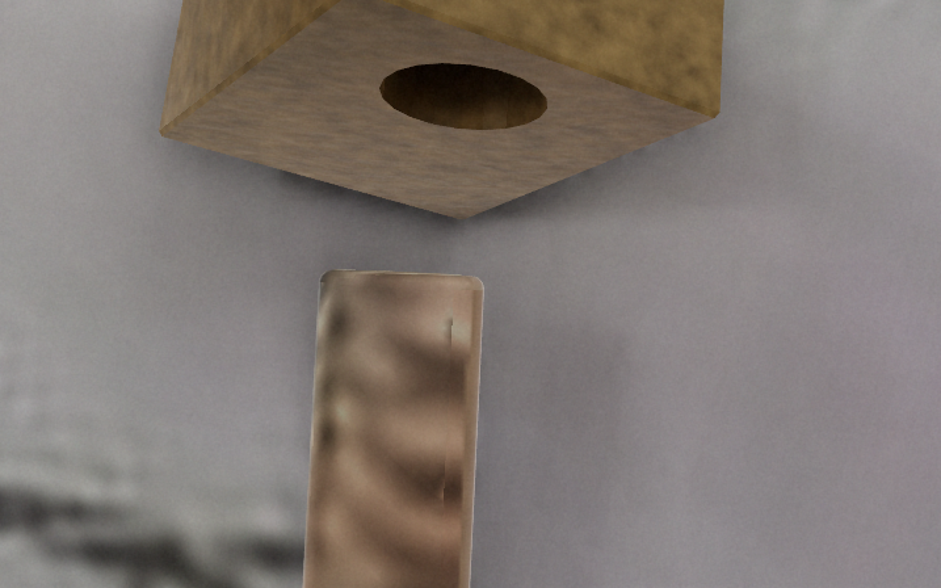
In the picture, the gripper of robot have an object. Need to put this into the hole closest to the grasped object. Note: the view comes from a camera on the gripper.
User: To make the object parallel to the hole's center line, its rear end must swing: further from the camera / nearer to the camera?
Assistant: Nearer

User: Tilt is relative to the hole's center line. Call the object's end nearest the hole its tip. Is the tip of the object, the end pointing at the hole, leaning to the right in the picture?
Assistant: No

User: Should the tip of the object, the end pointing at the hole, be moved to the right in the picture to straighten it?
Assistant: Yes

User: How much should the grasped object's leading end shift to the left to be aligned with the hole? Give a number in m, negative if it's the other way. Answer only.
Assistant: -0.0036

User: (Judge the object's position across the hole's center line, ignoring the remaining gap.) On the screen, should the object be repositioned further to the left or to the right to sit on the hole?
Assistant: It should be repositioned further to the right.

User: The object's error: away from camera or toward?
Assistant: Toward the camera.

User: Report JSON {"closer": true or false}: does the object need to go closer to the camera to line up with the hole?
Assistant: {"closer": false}
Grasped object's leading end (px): (402, 272)
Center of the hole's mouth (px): (463, 98)
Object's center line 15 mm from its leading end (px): (392, 453)
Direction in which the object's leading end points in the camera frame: [0.05, -1.00, 0.06]
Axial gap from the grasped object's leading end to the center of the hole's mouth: 0.0175 m
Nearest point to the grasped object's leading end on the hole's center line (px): (443, 286)
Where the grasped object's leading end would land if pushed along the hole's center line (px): (424, 81)
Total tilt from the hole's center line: 16.5°
